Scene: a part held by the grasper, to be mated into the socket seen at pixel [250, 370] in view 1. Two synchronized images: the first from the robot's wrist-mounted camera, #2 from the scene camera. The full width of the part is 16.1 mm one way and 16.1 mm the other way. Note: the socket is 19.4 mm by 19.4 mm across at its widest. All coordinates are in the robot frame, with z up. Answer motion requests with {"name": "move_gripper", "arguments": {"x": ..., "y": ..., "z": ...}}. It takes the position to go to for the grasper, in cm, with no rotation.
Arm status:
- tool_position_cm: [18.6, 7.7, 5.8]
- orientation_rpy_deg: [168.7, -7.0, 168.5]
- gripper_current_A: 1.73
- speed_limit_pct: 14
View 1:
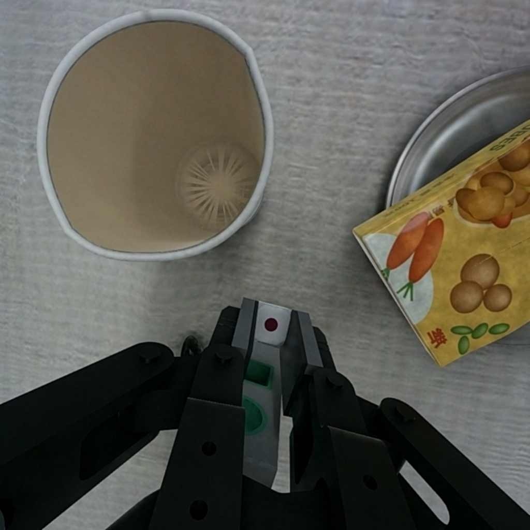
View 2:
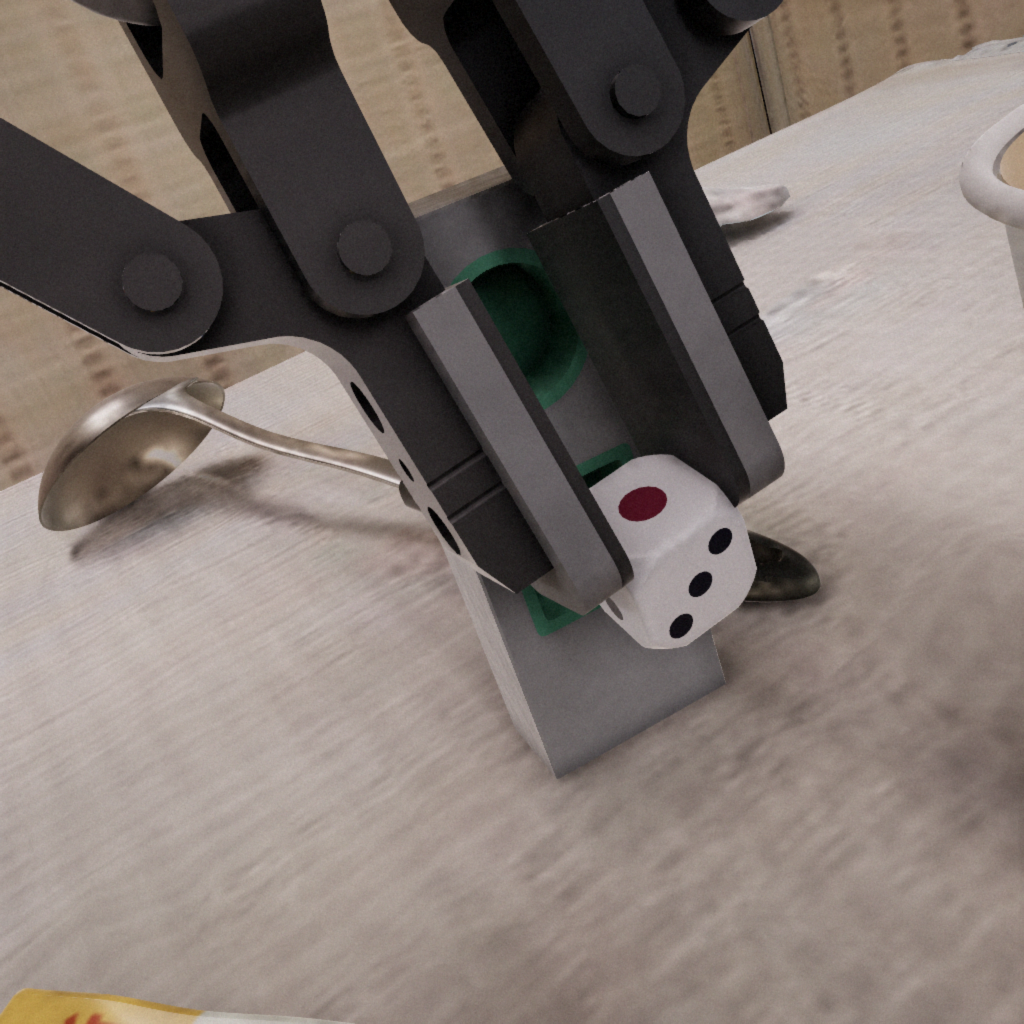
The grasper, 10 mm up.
{"name": "move_gripper", "arguments": {"x": 18.6, "y": 7.7, "z": 6.8}}
